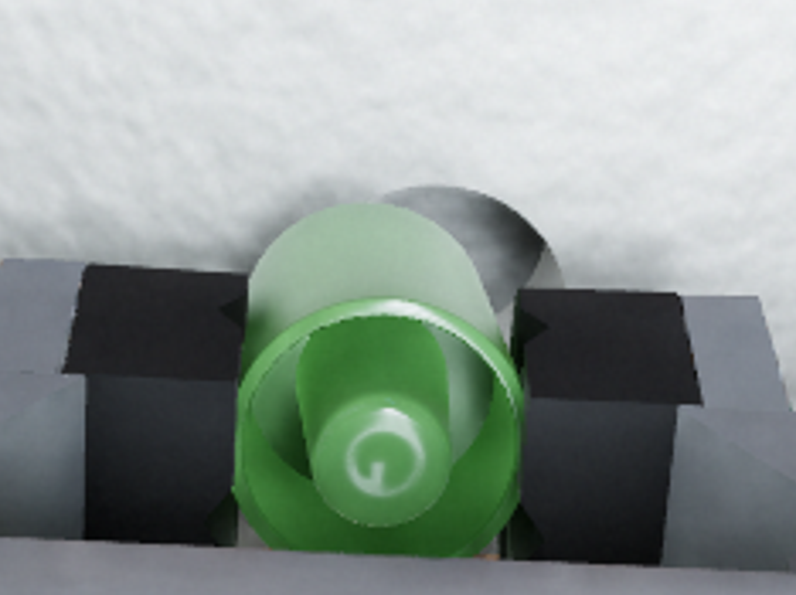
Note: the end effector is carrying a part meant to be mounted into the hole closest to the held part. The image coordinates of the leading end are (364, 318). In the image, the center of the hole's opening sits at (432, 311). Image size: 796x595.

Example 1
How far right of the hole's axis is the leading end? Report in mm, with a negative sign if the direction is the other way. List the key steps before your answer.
Leading end at (364, 318), hole at (432, 311)
Gap along the axis ≈ 10.6 mm
Pushed straight in, it lands at (360, 256)
Its miss has a component of 66.5 px left
Scale that way ≈ 14.89 px/mm
Offset = 66.5 / 14.89 = 4.5 mm
=> -4.5

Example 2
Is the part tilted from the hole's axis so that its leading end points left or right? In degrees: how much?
Left, 1°

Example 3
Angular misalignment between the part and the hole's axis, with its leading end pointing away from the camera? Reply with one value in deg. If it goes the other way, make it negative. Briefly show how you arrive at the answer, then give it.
If it were straight, the part would be seen about 23° from end-on
It's seen about 17° from end-on
Its tail end leans 23 - 17 = 6° closer to the camera, so its leading end points farther from the camera
=> 6

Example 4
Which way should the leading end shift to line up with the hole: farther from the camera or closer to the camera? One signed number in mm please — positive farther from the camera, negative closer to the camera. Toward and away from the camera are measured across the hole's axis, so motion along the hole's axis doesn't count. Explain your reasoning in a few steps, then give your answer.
Leading end at (364, 318), hole at (432, 311)
Gap along the axis ≈ 10.6 mm
Pushed straight in, it lands at (360, 256)
Its miss has a component of 62.1 px closer to the camera
Scale that way ≈ 13.75 px/mm
Offset = 62.1 / 13.75 = 4.5 mm
=> 4.5

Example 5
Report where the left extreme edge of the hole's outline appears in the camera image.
(297, 324)

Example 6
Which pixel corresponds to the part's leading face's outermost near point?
(352, 200)

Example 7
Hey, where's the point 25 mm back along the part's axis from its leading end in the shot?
(380, 452)

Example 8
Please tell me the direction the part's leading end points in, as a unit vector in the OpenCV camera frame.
[-0.08, -0.26, 0.96]

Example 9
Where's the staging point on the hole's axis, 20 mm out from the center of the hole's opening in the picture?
(448, 438)
